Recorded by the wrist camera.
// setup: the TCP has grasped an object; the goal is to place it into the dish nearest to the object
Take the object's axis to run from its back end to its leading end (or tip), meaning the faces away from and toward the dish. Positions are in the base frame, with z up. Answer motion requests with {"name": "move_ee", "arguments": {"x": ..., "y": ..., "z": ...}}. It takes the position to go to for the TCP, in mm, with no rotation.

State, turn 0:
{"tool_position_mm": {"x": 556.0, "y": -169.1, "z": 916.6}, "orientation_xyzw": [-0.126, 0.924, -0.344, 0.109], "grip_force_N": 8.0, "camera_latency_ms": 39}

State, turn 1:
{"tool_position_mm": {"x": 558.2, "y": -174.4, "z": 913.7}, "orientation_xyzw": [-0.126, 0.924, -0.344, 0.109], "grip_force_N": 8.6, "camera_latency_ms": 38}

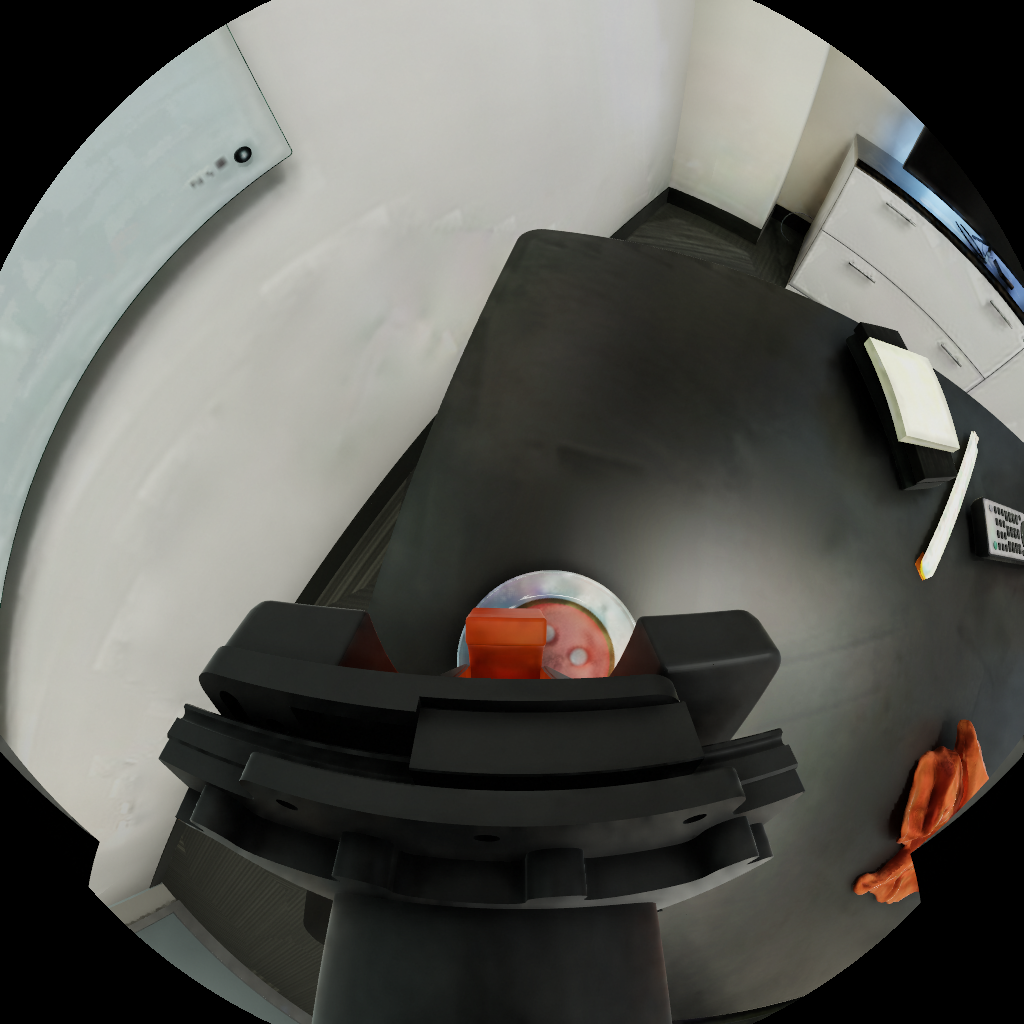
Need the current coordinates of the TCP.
{"x": 558.2, "y": -174.4, "z": 913.7}
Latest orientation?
[-0.126, 0.924, -0.344, 0.109]
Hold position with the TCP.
{"name": "move_ee", "arguments": {"x": 558.2, "y": -174.4, "z": 913.7}}
